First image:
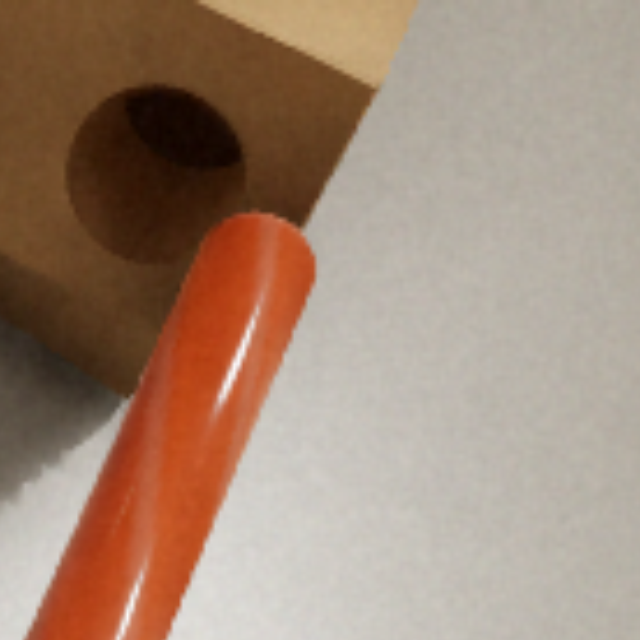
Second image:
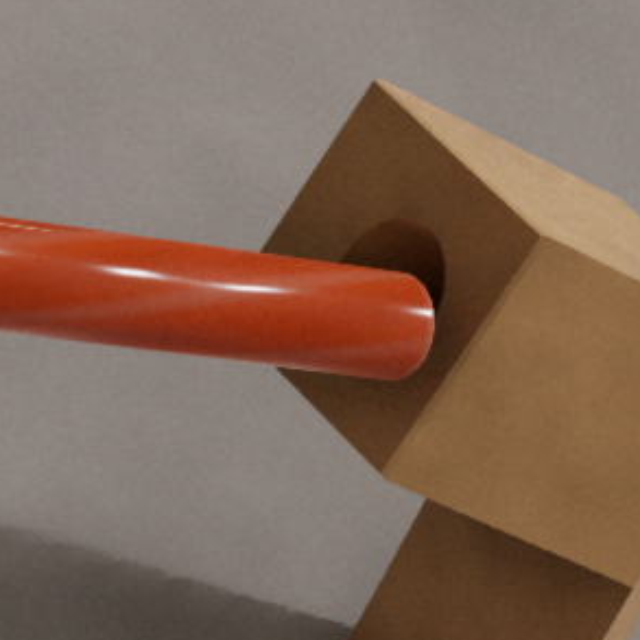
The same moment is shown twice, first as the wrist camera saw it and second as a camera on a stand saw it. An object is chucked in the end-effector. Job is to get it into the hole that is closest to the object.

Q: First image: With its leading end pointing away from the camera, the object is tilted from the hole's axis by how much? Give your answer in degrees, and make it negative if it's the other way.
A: -13.2
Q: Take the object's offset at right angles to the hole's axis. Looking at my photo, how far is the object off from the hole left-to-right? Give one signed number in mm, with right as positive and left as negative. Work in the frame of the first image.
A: +9.6 mm
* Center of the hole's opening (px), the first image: [154, 177]
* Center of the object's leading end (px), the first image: [259, 260]
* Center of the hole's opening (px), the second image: [383, 296]
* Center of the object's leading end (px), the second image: [401, 327]
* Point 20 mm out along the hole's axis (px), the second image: [211, 216]
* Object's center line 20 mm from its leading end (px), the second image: [203, 301]
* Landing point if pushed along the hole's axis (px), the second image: [446, 348]
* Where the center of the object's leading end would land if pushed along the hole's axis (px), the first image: [274, 226]
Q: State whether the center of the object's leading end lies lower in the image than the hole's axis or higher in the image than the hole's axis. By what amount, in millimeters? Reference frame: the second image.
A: 1.6 mm lower
